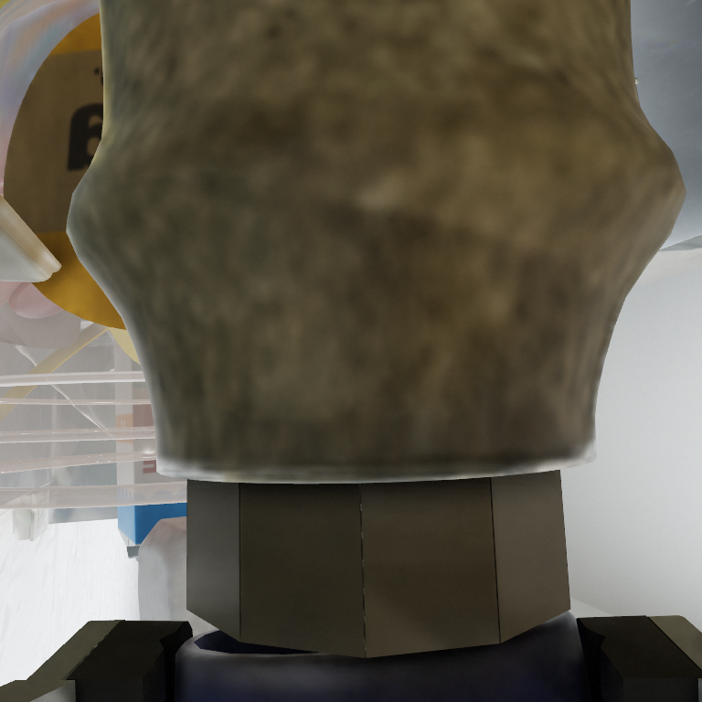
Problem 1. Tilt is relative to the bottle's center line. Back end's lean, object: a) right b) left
a

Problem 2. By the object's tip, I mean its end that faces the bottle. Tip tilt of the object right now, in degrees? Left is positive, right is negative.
+4°

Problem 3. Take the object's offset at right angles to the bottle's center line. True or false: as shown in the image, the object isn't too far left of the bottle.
False

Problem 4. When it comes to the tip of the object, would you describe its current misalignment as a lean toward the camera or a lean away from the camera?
Away

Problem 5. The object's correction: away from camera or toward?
Toward the camera.

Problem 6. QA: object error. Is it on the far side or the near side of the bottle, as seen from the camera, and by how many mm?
Far side, 8.0 mm

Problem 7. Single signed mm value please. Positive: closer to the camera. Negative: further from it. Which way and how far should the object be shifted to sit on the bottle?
8.0
